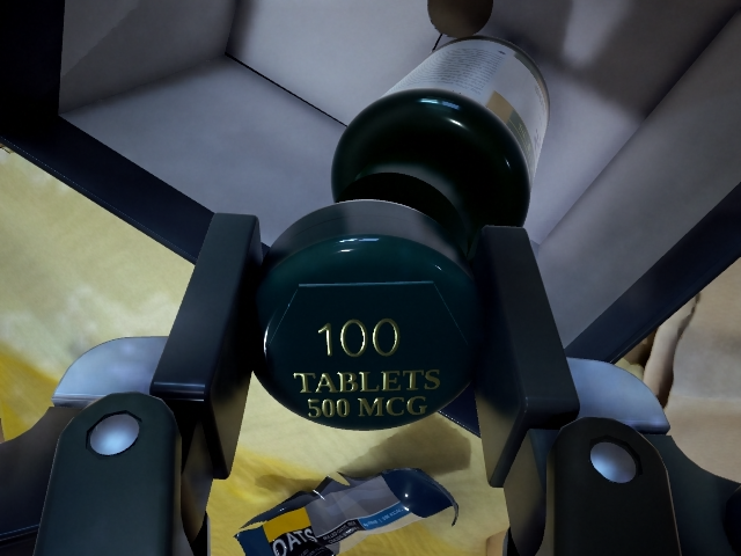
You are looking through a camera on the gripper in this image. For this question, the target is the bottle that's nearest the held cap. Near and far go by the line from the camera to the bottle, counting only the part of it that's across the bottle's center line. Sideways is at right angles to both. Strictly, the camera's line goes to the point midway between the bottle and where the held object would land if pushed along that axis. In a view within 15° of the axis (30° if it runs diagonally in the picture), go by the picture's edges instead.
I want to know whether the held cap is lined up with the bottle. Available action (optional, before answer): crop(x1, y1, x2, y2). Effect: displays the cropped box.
crop(230, 90, 580, 440)
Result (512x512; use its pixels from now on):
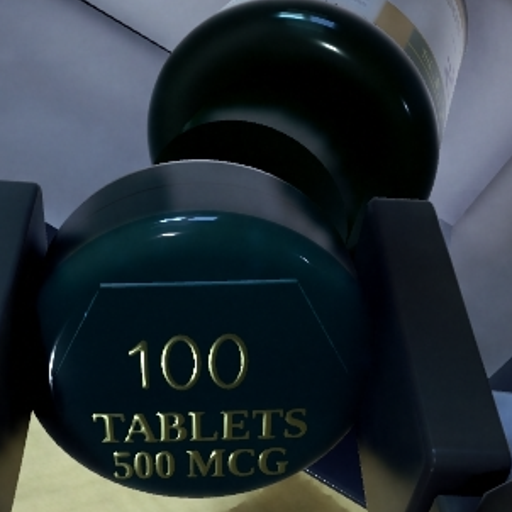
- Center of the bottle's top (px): [242, 219]
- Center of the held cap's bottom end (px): [197, 301]
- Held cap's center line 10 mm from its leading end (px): [199, 350]
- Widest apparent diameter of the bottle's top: 211 px
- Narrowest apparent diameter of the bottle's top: 177 px
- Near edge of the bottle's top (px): [293, 136]
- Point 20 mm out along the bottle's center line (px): [196, 293]
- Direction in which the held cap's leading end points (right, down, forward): [-0.03, -0.53, 0.85]
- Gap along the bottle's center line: 21 mm
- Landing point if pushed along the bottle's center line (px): [245, 222]
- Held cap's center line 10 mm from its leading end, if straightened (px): [168, 349]
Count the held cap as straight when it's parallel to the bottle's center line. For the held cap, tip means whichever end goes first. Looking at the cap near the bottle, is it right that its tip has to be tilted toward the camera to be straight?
Yes
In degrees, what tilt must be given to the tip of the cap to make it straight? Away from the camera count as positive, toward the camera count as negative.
-11°
